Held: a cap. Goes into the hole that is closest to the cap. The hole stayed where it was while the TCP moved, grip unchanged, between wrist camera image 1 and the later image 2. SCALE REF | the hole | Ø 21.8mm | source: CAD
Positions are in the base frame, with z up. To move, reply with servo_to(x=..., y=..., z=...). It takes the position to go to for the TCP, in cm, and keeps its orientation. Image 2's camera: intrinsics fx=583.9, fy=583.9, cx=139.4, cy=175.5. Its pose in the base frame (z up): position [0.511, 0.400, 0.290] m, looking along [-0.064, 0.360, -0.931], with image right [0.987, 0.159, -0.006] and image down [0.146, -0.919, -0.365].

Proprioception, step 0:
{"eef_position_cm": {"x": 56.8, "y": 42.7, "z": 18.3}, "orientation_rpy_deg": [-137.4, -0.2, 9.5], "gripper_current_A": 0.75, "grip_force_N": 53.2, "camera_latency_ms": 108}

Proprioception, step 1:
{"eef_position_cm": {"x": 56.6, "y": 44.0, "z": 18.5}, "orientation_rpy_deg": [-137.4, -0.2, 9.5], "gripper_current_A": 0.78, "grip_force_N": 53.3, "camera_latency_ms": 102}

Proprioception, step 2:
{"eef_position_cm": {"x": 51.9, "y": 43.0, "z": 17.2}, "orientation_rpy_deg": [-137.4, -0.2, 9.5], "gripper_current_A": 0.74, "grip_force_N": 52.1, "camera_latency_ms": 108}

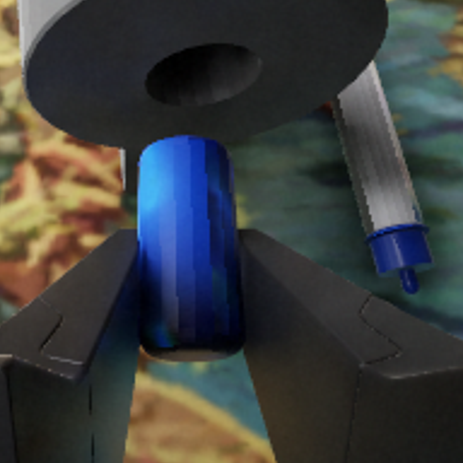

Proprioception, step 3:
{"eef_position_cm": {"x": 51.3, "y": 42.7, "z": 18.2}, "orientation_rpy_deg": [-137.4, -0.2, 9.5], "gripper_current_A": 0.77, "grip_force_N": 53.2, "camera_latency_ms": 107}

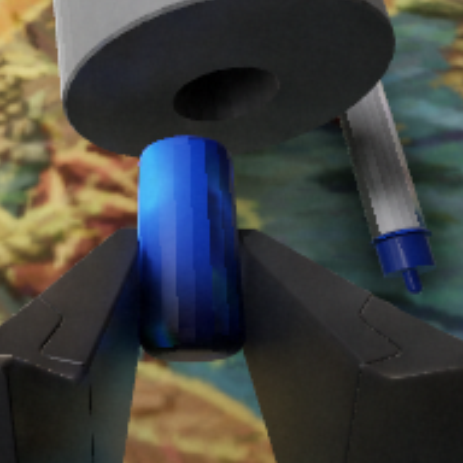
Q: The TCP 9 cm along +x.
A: servo_to(x=60.3, y=42.7, z=18.2)
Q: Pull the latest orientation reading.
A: [-137.4, -0.2, 9.5]
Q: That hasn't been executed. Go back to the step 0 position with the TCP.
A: servo_to(x=56.8, y=42.7, z=18.3)
